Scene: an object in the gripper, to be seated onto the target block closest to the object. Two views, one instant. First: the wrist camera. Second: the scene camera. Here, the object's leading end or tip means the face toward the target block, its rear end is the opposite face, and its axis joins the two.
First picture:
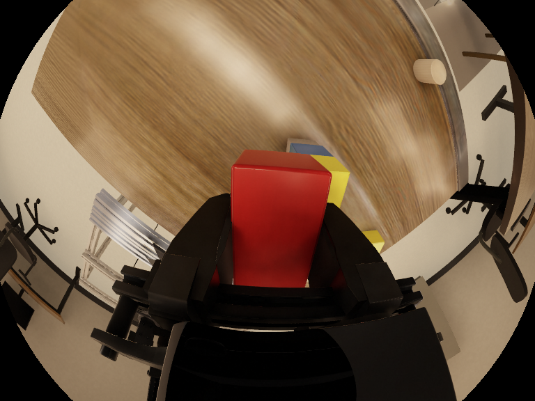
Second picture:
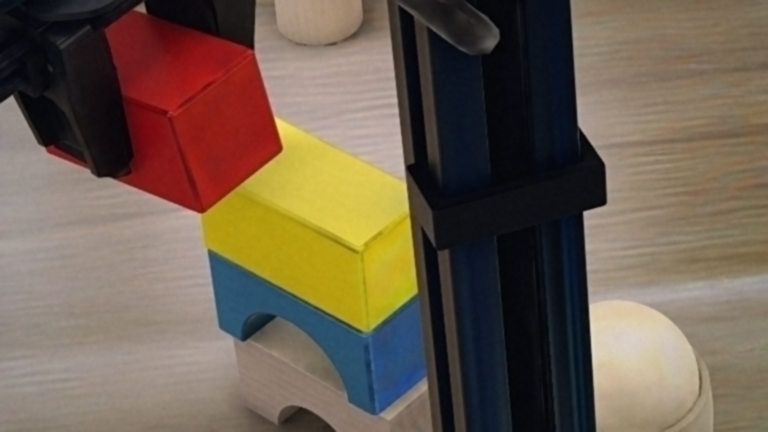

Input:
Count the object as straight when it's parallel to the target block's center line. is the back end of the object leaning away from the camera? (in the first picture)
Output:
no
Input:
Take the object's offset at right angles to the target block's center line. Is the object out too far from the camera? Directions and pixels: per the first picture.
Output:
No
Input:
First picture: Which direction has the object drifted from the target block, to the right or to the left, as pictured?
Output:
It has drifted to the left.
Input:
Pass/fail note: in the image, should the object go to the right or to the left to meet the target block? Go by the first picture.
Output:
To the right
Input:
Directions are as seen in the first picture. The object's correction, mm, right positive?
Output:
26.3 mm
